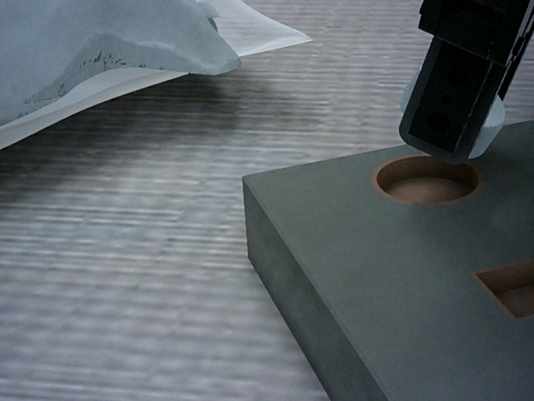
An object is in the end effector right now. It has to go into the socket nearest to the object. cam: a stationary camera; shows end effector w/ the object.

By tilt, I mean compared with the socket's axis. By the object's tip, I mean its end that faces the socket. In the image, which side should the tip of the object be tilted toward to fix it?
Right
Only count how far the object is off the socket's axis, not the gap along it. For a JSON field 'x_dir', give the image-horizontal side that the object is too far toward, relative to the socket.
right
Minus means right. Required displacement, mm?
4.4 mm
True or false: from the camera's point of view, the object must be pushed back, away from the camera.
False
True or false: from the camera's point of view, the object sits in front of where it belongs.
False
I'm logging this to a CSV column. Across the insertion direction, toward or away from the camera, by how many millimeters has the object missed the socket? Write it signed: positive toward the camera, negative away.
-5.7
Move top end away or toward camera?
away
